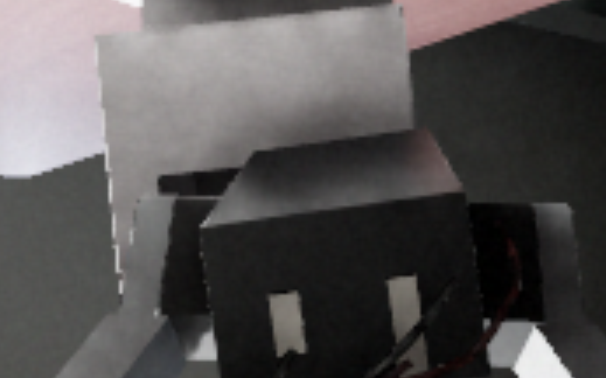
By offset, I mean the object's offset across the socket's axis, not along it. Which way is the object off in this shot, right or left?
It's off to the right.
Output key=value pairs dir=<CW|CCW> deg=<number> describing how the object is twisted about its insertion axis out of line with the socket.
dir=CCW deg=2
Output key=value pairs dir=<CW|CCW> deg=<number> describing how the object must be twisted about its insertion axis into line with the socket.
dir=CW deg=2
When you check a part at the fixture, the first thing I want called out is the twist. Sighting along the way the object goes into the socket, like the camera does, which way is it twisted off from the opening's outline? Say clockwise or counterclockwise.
counterclockwise
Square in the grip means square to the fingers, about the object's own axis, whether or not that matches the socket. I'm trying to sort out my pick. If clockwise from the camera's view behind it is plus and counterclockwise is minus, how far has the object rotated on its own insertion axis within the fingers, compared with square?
-9°
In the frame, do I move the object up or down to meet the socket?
down
